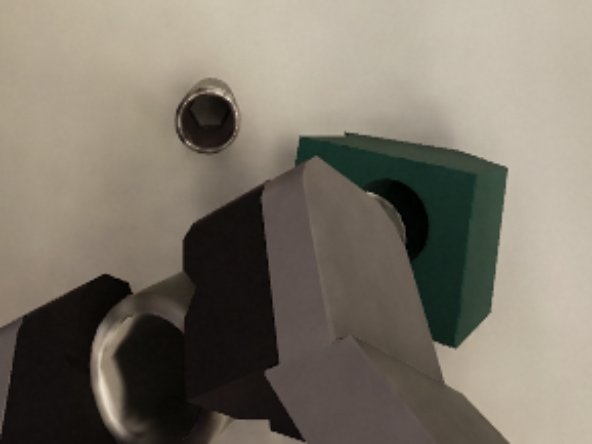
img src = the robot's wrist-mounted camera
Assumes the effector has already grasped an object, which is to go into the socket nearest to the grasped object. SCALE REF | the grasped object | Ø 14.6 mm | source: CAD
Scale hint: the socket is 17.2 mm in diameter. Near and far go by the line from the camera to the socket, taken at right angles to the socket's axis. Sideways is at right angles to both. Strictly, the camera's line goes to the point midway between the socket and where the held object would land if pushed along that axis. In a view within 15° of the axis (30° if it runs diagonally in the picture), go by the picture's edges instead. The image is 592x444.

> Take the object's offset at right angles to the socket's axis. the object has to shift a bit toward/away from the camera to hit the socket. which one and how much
away, 4.4 mm

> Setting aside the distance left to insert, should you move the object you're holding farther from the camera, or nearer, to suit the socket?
Farther

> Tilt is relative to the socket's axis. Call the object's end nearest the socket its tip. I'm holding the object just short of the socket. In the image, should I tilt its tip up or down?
Down

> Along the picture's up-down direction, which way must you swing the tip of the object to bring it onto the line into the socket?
Downward
